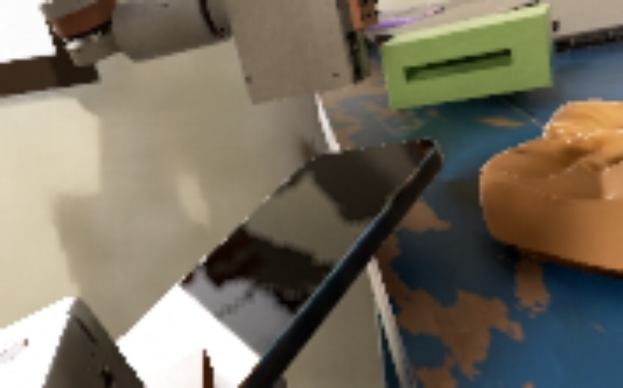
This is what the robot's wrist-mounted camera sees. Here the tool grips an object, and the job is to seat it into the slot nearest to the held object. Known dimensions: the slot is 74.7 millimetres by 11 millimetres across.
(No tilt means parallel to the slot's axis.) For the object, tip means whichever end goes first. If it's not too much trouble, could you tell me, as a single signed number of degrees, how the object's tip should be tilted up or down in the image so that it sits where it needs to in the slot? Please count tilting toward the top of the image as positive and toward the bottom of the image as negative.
-12.5°
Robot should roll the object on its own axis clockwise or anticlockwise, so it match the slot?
clockwise
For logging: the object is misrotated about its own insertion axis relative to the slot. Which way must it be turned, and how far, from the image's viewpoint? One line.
clockwise 5.7 degrees
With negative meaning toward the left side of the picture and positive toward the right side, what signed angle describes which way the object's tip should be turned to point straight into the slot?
-9.9°
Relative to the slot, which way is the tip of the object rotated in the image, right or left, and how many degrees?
Right, 9.9 degrees
